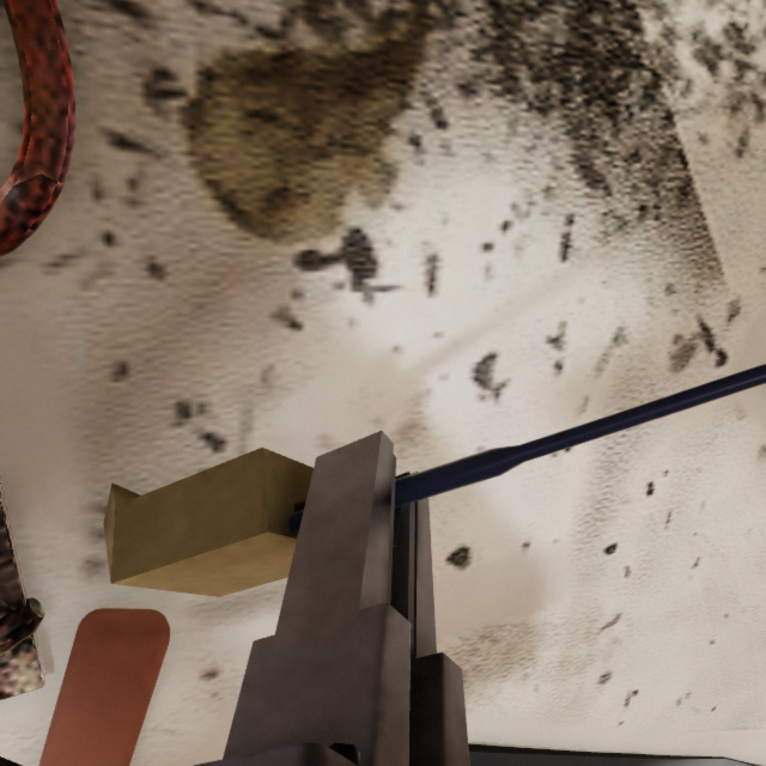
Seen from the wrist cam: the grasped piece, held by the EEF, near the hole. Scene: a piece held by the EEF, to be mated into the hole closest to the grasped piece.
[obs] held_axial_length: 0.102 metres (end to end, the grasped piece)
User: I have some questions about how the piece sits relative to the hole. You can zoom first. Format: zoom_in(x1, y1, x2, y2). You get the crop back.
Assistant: zoom_in(220, 470, 340, 590)
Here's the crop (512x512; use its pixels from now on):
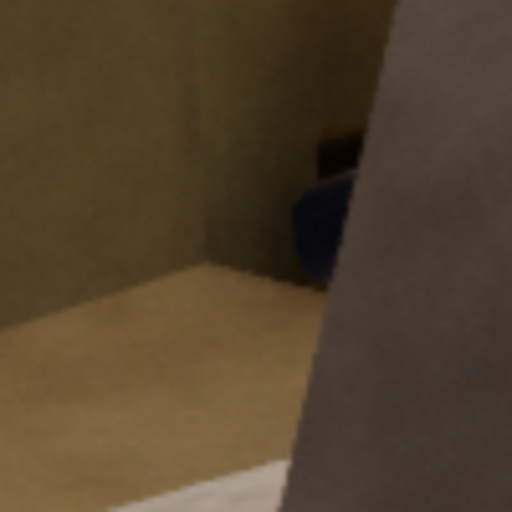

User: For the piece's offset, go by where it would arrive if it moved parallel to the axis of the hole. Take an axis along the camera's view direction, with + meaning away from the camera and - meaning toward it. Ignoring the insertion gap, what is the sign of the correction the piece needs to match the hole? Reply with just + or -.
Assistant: +

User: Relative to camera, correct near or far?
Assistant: Far

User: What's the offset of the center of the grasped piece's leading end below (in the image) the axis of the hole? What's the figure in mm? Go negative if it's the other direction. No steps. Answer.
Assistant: +2.3
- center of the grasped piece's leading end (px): [324, 236]
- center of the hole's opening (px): [354, 178]
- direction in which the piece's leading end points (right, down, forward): [-0.84, 0.34, 0.42]

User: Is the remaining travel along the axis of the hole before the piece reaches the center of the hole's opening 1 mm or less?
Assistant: yes
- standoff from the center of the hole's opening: 0.7 mm
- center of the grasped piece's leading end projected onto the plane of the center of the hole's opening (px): [312, 240]
